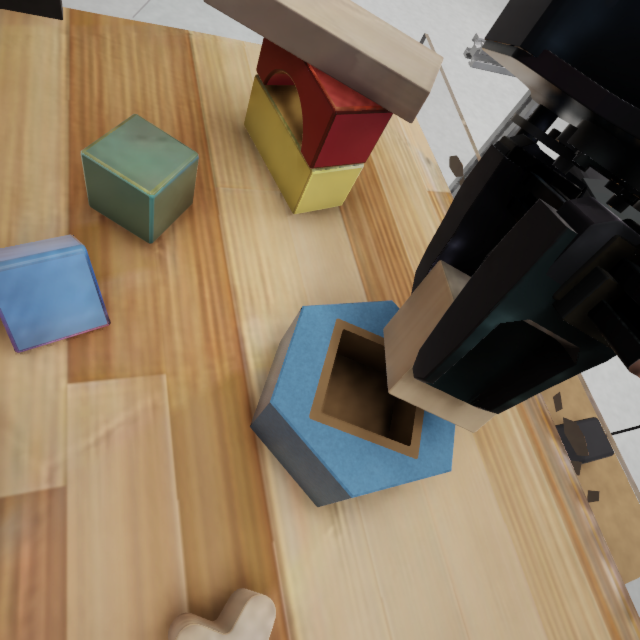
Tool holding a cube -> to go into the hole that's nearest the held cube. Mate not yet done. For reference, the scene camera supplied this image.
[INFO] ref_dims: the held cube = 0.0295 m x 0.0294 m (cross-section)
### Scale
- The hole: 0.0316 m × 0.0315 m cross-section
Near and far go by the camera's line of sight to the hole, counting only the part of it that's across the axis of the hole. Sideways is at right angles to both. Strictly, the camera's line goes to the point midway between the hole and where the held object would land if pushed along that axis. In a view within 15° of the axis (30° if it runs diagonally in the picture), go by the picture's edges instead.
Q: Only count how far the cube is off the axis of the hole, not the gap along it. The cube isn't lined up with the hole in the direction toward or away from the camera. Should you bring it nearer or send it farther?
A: Nearer
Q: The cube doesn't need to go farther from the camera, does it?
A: No, it doesn't.
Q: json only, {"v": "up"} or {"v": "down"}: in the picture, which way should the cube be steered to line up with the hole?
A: {"v": "up"}
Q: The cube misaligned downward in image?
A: Yes
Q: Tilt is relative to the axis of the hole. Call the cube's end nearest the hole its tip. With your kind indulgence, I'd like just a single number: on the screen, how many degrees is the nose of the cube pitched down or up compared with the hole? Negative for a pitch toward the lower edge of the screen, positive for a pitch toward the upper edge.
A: -11°
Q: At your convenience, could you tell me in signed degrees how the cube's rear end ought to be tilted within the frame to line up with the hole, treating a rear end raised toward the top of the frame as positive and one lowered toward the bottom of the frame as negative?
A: -11°
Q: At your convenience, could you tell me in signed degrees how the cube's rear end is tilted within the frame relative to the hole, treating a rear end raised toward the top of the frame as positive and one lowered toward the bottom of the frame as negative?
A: +11°
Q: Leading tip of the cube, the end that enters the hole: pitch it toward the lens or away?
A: Away
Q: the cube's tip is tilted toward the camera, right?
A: yes
